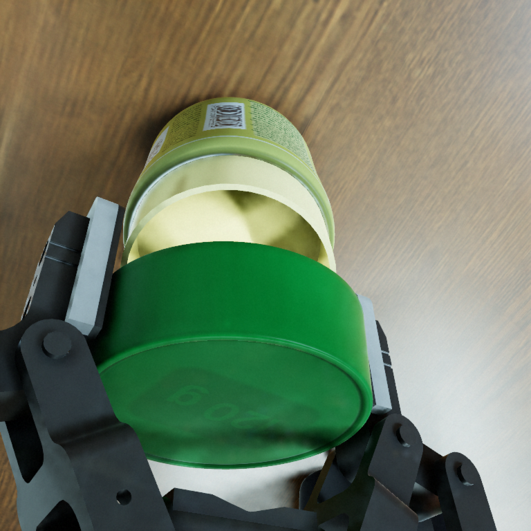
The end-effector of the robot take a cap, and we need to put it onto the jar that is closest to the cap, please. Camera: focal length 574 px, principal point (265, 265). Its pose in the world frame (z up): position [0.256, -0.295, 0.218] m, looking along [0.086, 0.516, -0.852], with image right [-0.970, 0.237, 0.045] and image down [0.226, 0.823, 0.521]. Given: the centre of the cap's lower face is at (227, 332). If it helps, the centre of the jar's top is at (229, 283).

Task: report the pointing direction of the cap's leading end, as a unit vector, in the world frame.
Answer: [-0.10, -0.30, -0.95]
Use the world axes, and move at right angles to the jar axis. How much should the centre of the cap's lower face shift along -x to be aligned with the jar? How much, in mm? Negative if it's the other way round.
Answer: 0.2
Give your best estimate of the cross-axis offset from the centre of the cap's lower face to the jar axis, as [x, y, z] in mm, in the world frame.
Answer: [-0.2, -0.3, 0.0]
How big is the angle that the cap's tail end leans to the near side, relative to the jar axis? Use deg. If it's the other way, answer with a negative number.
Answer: -18.4
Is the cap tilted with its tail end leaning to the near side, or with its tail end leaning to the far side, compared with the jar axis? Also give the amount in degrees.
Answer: far side, 18.4°
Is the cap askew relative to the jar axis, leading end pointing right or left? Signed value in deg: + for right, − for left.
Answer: 0.4
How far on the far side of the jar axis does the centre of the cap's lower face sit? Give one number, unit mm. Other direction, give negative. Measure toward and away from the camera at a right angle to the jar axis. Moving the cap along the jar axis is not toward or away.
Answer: 0.4
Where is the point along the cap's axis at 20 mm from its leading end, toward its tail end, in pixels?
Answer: (226, 405)
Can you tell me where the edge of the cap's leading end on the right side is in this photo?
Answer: (361, 334)
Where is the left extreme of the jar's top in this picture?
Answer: (119, 281)
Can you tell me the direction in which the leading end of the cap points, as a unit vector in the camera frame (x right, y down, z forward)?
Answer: [-0.02, -0.76, 0.64]
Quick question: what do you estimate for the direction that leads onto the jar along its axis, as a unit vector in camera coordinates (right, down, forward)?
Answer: [-0.05, -0.52, 0.85]
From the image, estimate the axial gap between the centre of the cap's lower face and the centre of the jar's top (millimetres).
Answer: 22.1 mm
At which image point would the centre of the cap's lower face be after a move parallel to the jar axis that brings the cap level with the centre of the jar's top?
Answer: (228, 284)
